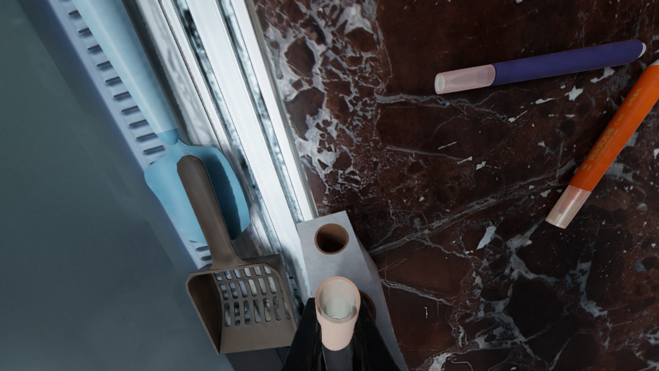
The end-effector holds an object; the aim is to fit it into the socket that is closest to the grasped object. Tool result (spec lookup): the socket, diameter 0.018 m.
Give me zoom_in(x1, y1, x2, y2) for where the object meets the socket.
zoom_in(260, 231, 400, 371)
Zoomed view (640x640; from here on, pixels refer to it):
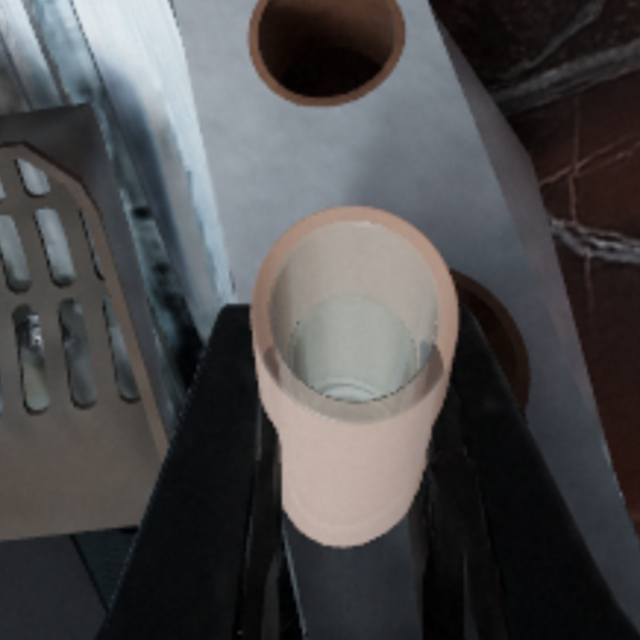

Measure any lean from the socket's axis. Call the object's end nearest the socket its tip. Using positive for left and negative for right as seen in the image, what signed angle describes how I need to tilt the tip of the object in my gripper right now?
-4°

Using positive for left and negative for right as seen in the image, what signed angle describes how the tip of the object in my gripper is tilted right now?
4°

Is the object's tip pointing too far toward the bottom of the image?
Yes

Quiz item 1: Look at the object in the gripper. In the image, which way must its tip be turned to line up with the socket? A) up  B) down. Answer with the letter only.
A

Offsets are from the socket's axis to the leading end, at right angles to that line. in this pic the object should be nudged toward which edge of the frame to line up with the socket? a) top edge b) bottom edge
a

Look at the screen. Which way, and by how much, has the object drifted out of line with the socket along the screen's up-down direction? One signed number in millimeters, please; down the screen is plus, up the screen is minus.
+9.2 mm

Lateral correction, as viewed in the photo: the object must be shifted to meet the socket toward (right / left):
Right

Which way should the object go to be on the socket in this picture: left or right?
right
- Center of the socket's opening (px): [429, 367]
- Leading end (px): [347, 454]
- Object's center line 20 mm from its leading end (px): [350, 382]
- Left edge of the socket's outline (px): [342, 368]
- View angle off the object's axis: 14 deg
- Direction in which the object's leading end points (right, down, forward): [0.01, 0.72, 0.69]

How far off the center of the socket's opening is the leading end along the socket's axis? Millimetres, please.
Can't tell exactly from nearly end-on: roughly 4 to 17 mm. A side view would help.
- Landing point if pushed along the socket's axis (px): [351, 472]
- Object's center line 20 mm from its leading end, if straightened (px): [334, 406]
